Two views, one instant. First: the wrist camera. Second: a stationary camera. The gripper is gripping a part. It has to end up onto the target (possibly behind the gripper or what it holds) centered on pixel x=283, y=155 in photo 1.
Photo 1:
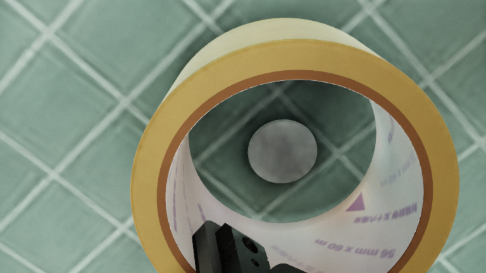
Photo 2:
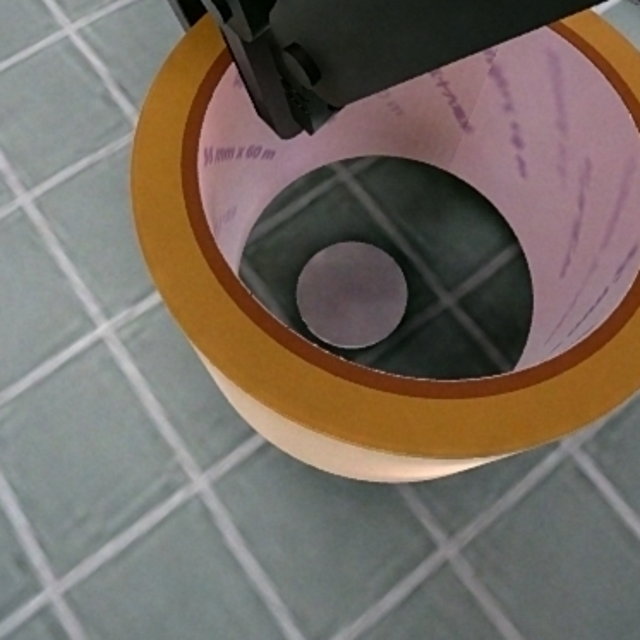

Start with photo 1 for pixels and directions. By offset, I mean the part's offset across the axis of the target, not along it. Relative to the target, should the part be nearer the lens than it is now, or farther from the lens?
Farther
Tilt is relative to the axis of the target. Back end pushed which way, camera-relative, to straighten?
Away from the camera.
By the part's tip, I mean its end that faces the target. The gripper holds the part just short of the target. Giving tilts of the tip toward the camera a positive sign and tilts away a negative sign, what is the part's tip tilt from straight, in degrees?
-5°
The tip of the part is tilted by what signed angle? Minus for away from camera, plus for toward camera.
-5°
